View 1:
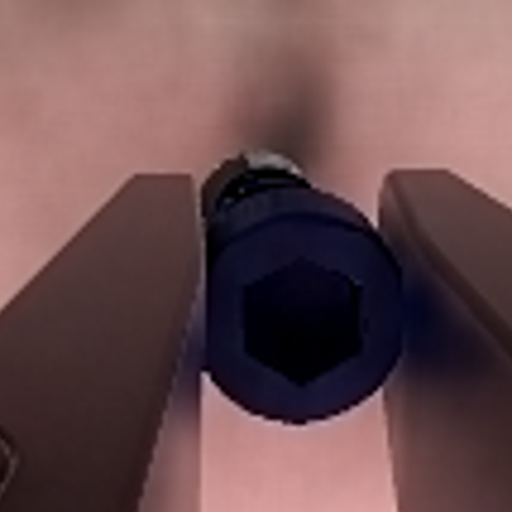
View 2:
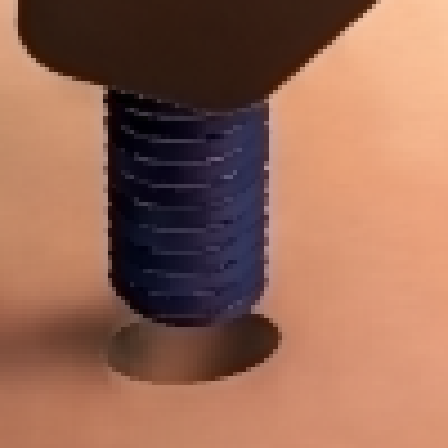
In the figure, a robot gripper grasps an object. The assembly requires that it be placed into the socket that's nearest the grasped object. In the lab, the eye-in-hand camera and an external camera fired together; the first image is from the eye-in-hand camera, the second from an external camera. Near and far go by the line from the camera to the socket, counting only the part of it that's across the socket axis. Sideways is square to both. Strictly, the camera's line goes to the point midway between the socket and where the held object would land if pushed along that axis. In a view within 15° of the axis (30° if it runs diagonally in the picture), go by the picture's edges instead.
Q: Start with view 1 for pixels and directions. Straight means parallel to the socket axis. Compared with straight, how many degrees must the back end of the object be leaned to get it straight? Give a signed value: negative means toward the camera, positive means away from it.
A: +10°

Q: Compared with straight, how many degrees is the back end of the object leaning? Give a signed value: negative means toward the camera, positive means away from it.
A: -10°

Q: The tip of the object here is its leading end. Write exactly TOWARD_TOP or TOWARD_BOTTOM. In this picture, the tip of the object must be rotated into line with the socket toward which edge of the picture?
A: TOWARD_BOTTOM

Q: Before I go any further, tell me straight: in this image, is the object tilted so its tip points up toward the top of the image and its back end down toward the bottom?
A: Yes

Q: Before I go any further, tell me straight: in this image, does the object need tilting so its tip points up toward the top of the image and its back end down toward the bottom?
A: No
